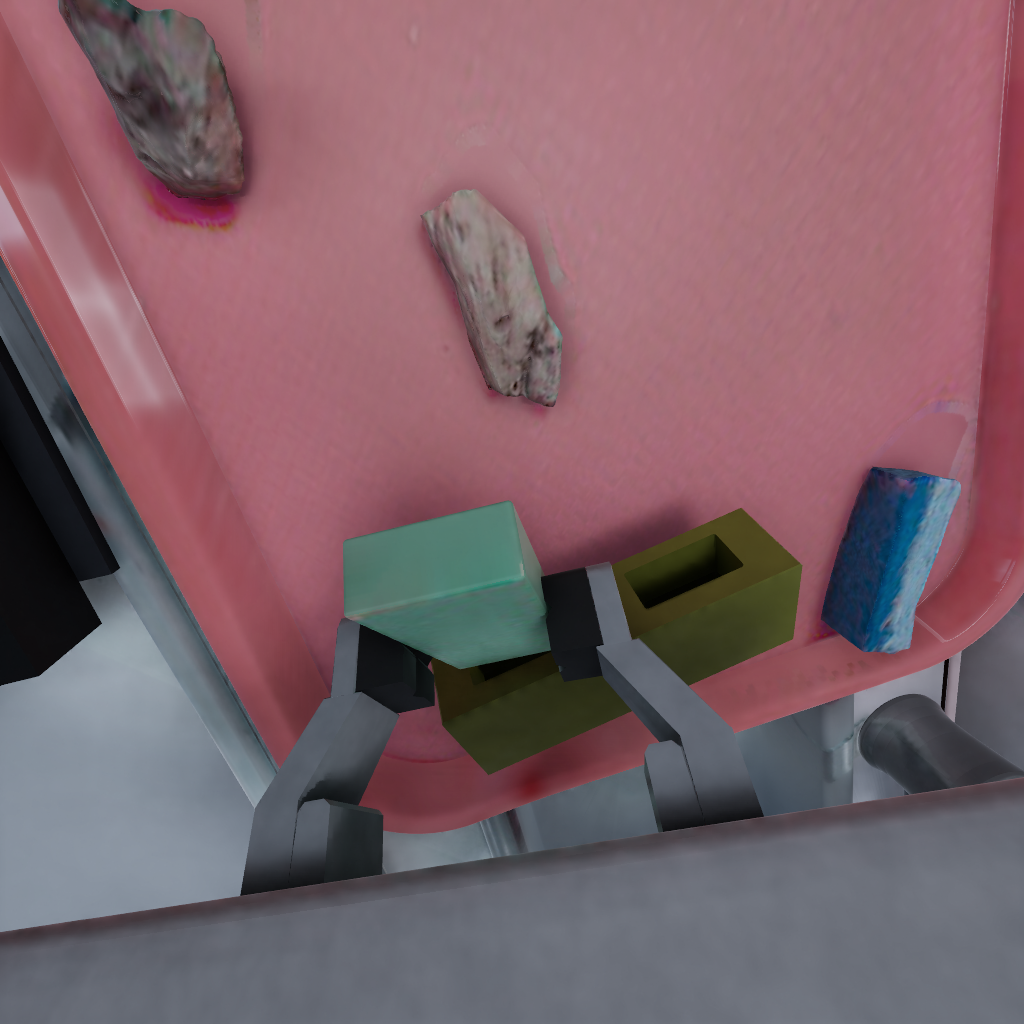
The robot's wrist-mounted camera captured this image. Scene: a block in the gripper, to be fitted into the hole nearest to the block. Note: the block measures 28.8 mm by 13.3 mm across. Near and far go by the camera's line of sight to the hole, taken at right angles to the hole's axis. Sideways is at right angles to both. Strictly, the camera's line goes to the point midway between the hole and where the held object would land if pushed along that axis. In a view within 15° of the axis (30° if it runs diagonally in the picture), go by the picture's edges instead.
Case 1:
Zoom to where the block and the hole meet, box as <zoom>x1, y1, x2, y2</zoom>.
<zoom>320, 330, 760, 770</zoom>
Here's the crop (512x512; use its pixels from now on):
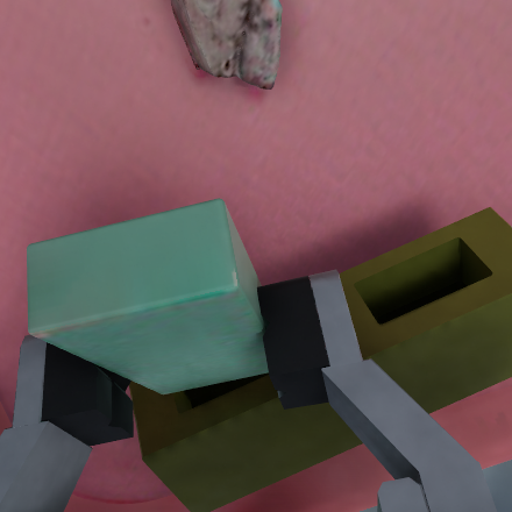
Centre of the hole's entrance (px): (228, 364)
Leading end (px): (218, 353)
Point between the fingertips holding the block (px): (186, 309)
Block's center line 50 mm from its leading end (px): (153, 290)
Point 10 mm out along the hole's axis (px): (215, 342)
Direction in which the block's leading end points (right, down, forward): [0.19, 0.41, 0.89]
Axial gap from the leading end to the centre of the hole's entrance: 10.1 mm
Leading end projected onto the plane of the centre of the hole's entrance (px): (231, 376)
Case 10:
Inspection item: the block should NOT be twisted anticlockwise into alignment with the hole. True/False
False
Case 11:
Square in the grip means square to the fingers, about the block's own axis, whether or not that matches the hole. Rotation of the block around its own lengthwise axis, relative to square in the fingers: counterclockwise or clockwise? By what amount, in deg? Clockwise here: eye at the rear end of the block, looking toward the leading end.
Counterclockwise, 1°
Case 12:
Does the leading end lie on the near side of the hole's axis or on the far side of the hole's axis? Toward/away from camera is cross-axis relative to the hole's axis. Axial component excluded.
Near side
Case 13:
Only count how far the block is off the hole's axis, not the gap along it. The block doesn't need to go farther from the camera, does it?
Yes, it does.
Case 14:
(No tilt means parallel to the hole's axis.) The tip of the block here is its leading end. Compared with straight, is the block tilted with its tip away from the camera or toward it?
It's tilted with its tip away from the camera.
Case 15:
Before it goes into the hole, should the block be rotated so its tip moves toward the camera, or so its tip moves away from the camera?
It should be rotated so its tip moves toward the camera.
